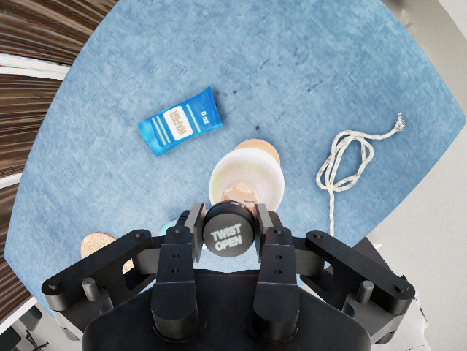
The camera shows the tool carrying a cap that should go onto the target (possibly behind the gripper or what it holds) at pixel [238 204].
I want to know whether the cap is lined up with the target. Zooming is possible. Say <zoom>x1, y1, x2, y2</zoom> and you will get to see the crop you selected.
<zoom>180, 160, 280, 260</zoom>
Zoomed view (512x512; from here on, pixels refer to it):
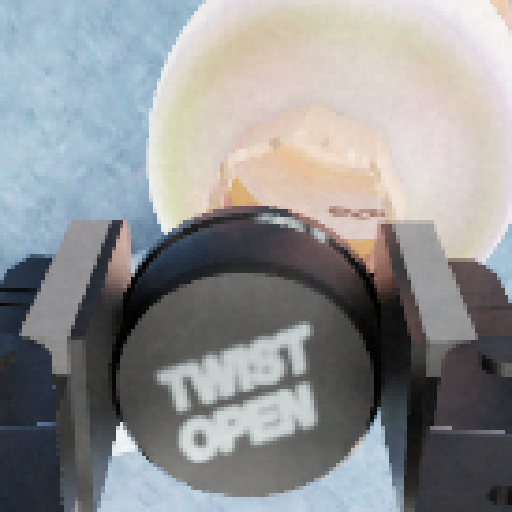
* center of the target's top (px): [300, 226]
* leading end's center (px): [252, 327]
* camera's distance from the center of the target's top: 16.6 cm
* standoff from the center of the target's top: 15.3 mm
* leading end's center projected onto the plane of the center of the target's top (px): [268, 281]

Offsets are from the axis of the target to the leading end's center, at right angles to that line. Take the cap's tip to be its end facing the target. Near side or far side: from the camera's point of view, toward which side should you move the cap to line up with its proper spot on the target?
Near side

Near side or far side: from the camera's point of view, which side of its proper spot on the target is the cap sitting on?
Far side

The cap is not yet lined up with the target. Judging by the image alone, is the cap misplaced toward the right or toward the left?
Toward the left

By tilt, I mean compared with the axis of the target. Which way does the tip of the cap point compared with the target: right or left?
Left

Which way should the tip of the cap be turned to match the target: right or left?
Right
